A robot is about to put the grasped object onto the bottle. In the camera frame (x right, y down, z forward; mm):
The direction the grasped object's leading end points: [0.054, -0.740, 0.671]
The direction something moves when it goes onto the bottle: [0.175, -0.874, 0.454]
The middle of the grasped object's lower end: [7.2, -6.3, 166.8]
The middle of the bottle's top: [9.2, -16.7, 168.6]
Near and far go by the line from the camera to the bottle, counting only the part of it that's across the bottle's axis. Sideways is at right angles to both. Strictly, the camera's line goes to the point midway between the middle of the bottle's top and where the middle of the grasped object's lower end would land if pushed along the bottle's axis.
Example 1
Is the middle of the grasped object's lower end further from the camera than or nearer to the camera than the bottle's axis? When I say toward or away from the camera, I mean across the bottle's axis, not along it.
further
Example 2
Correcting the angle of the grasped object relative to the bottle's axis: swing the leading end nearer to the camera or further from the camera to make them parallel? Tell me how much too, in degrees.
15 degrees nearer
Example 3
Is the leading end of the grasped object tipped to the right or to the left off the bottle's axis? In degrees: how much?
6 degrees left
